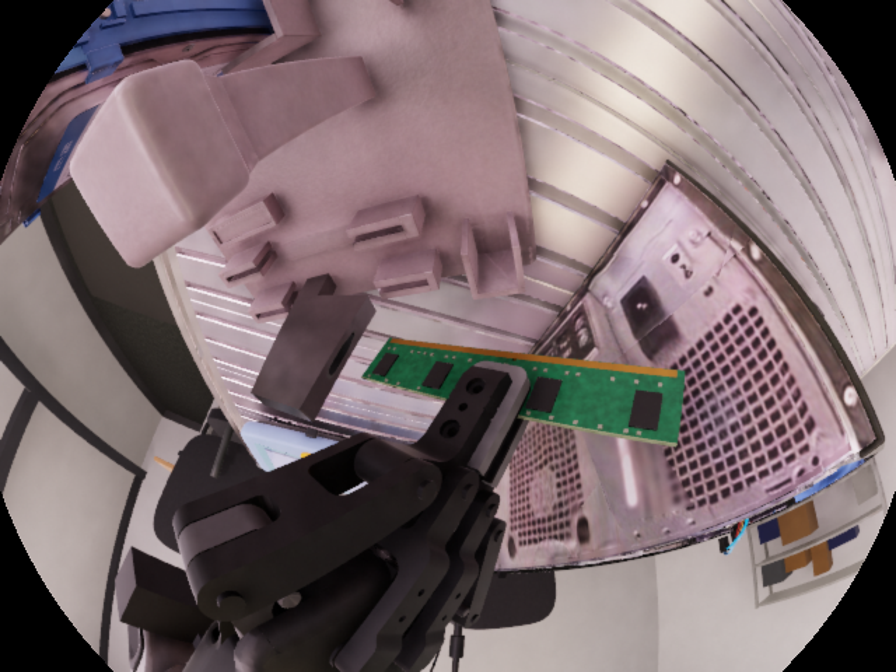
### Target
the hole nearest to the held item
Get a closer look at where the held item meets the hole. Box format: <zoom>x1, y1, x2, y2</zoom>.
<zoom>280, 230, 510, 460</zoom>
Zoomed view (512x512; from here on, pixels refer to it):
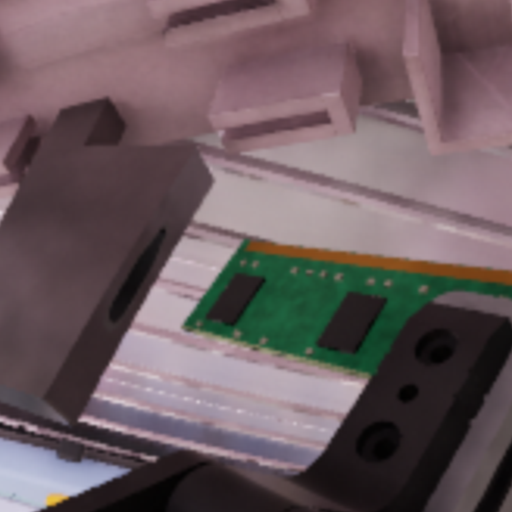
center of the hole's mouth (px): (138, 273)
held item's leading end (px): (214, 284)
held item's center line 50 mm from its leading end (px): (395, 317)
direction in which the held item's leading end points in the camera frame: [-0.79, -0.08, 0.61]
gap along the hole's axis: 20.9 mm
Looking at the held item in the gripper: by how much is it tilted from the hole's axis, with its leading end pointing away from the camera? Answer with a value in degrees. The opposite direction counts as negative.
15
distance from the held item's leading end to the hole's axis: 2.3 mm
